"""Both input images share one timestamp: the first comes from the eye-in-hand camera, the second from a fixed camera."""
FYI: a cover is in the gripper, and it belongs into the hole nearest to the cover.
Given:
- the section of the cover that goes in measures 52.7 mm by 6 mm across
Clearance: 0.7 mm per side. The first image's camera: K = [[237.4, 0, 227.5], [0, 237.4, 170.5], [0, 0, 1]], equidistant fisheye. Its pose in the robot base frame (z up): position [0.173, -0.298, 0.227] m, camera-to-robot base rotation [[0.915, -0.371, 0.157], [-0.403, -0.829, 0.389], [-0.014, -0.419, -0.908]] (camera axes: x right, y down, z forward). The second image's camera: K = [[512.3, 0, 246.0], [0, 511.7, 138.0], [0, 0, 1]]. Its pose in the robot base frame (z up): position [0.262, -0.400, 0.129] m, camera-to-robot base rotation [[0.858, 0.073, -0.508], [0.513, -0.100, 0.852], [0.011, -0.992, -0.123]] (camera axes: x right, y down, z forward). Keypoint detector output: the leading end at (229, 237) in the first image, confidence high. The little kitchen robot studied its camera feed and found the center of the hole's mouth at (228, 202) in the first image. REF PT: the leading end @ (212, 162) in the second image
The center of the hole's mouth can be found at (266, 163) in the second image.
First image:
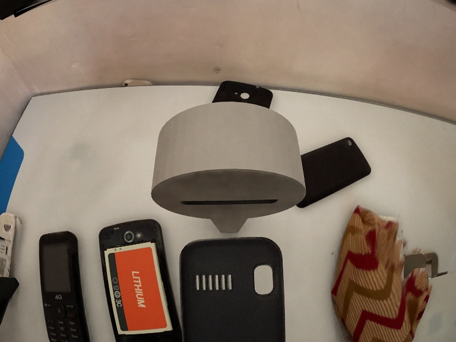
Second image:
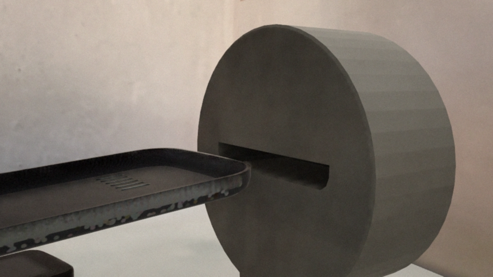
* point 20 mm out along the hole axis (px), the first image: (229, 238)
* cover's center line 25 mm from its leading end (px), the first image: (231, 285)
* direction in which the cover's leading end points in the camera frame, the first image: [-0.04, -0.94, 0.34]
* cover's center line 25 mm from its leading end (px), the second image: (131, 180)
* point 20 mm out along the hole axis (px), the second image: (211, 170)
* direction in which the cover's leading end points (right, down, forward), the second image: [0.79, -0.15, 0.59]
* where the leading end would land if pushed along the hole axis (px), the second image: (266, 156)
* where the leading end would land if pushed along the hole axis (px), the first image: (229, 201)
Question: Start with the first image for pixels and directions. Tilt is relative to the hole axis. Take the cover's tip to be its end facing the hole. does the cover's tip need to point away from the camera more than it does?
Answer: yes
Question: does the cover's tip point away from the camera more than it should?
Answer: no
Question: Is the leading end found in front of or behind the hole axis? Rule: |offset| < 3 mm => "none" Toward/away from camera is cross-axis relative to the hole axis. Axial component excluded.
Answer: none
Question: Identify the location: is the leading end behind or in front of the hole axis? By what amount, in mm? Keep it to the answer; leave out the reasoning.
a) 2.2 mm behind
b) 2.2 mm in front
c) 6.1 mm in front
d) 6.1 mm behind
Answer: b
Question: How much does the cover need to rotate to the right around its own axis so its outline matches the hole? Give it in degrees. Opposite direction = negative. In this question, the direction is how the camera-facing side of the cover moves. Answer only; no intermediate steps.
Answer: 1
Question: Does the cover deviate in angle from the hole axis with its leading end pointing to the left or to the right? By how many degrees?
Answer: 1 degree left
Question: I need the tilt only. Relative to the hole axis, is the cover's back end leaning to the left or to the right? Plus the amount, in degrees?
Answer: 1 degree right
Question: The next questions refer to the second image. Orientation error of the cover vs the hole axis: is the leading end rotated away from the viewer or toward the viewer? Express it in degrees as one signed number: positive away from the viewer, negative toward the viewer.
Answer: 0
